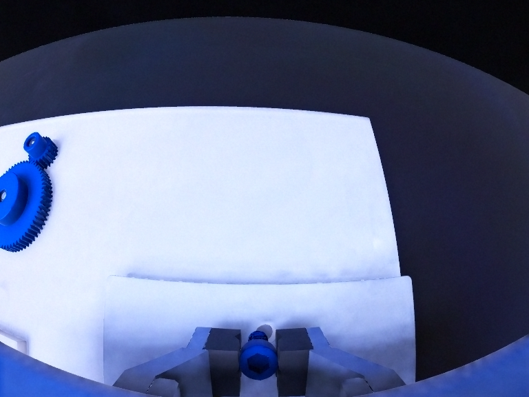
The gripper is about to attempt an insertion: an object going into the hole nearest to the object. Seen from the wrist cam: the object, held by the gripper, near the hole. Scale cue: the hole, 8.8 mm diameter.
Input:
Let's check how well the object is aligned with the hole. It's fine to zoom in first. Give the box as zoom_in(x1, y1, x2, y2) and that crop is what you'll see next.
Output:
zoom_in(200, 290, 300, 390)
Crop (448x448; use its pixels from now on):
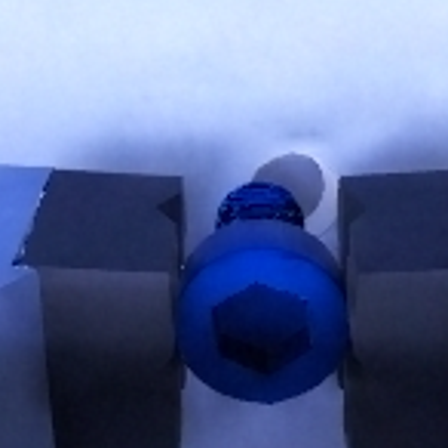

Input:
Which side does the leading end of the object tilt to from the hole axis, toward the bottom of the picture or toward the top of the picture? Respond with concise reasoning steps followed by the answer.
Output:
Leading end at (259, 220)
20 mm back along its center line: (261, 292)
If it were straight, that would be at (275, 252)
The difference has a component of 40.3 px toward the bottom of the picture
At about 12.35 px/mm, that's 40.3 / 12.35 = 3.3 mm
Its back end leans asin(3.3 / 20) = 9° that way, so its leading end points toward the top of the picture
Final answer: Up

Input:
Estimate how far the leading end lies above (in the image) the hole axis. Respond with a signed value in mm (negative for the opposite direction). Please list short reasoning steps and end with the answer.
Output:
Leading end at (259, 220), hole at (294, 198)
Gap along the axis ≈ 3.5 mm
Pushed straight in, it lands at (257, 216)
Its miss has a component of 17.1 px toward the bottom of the picture
Scale that way ≈ 10.02 px/mm
Offset = 17.1 / 10.02 = 1.7 mm
Final answer: -1.7

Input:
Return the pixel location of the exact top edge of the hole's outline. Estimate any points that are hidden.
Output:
(294, 153)

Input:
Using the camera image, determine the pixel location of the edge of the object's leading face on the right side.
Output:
(303, 220)

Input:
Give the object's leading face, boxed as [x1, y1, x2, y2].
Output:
[215, 179, 303, 260]

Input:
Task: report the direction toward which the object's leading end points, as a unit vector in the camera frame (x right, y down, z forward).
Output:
[-0.03, 0.24, 0.97]

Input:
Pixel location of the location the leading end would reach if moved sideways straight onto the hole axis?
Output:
(297, 202)
